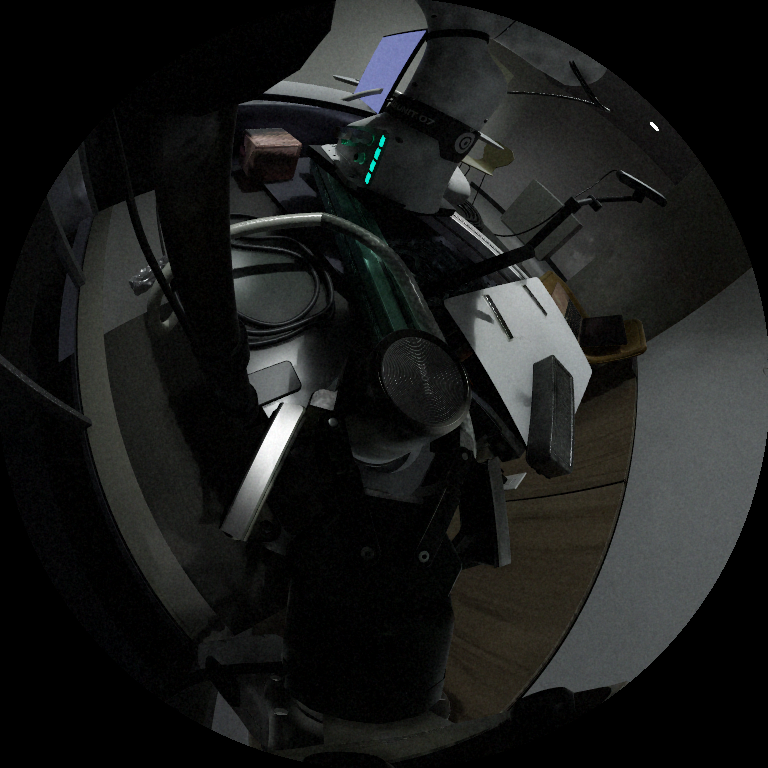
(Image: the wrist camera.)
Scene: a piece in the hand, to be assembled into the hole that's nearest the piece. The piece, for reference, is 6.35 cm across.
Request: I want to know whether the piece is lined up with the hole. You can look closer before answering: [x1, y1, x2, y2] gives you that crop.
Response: [250, 310, 480, 540]
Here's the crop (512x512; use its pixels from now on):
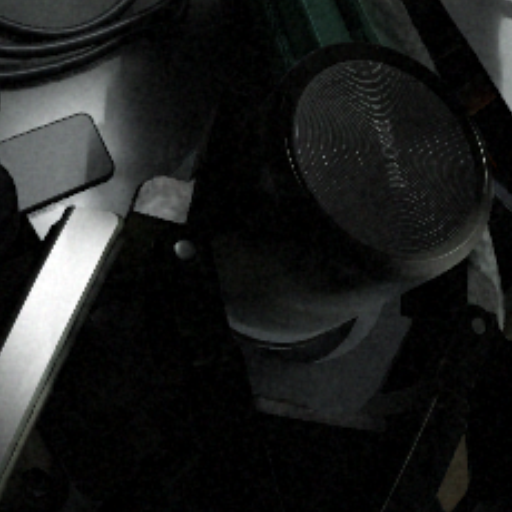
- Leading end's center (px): (274, 247)
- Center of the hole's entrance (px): (302, 265)
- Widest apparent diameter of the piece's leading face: 203 px
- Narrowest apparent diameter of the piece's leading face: 181 px
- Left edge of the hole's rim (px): (206, 254)
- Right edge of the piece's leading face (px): (364, 257)
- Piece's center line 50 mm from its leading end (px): (350, 184)
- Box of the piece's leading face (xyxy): [173, 154, 364, 349]
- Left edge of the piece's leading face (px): (173, 233)
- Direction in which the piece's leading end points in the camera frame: [-0.40, 0.41, 0.82]
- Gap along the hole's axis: 13.8 mm
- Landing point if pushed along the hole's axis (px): (259, 258)
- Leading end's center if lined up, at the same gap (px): (319, 255)
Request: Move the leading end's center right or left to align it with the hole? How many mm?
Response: Right, 15.4 mm
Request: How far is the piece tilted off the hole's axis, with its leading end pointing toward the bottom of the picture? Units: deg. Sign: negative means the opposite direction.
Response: 2
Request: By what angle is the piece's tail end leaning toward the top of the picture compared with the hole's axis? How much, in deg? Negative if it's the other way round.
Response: 2
